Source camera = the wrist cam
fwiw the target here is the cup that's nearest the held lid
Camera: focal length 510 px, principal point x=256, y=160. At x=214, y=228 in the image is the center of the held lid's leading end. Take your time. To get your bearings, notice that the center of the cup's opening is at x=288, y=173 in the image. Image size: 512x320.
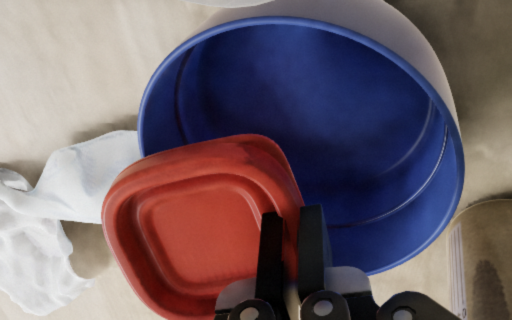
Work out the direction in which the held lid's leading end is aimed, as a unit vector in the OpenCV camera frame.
[0.11, -0.46, 0.88]
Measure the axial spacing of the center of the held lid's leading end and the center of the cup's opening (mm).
11.5 mm
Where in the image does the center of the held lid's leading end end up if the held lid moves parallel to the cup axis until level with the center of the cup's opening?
x=224, y=205
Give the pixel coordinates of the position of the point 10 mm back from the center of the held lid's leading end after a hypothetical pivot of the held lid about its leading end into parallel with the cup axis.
x=205, y=249
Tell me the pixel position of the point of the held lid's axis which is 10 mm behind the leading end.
x=209, y=245
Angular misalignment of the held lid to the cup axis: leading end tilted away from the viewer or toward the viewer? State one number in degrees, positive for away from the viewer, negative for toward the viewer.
13.0
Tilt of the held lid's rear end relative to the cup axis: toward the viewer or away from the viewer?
toward
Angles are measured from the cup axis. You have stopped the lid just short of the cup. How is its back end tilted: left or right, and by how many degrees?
Right, 5.0°
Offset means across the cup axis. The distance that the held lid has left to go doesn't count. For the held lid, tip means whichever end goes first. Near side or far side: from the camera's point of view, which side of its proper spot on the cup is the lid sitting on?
Far side
